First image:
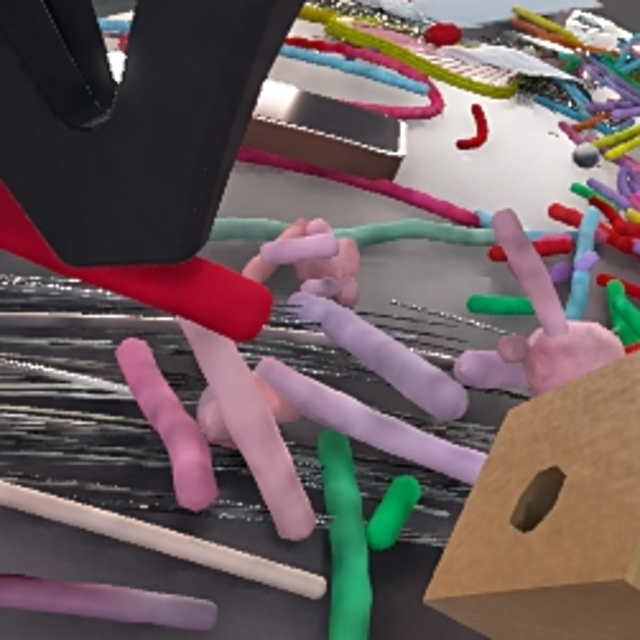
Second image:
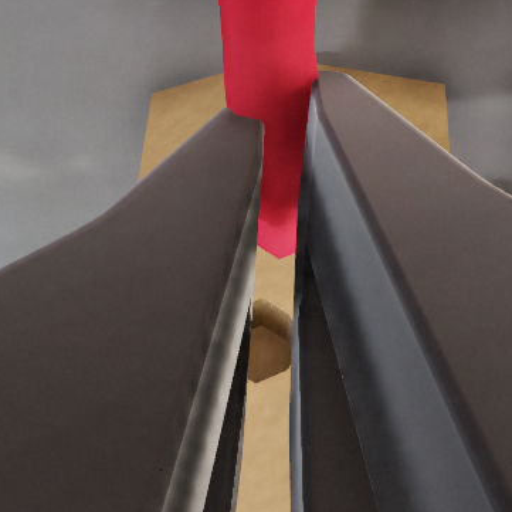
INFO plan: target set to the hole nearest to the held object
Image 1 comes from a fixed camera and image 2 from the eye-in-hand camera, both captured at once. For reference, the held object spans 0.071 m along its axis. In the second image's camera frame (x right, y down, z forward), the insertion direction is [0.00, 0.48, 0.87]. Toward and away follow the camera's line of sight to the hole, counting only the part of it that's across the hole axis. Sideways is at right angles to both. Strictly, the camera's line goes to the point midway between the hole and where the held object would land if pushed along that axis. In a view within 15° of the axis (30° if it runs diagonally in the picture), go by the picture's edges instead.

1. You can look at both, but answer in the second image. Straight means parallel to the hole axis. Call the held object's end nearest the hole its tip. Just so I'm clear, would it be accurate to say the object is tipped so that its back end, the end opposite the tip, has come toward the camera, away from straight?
No

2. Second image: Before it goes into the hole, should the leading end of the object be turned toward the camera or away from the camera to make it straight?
away

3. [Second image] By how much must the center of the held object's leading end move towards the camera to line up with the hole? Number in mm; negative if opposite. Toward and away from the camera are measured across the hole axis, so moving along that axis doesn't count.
-0.2
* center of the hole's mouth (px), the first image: (536, 499)
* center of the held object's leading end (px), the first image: (268, 321)
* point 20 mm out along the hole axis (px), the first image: (384, 403)
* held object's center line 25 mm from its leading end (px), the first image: (55, 228)
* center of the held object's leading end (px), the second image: (281, 233)
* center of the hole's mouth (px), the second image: (259, 340)
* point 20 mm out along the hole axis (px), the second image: (259, 283)
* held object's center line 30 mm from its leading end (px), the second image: (285, 49)
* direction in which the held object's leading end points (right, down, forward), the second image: [0.00, 0.55, 0.84]
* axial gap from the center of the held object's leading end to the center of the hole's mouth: 34.5 mm
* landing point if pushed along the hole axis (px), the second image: (277, 341)
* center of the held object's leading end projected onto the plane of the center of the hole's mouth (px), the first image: (537, 487)

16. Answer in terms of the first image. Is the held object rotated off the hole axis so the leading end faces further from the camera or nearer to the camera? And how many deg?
nearer, 2°

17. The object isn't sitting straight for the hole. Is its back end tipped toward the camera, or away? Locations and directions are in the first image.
Away
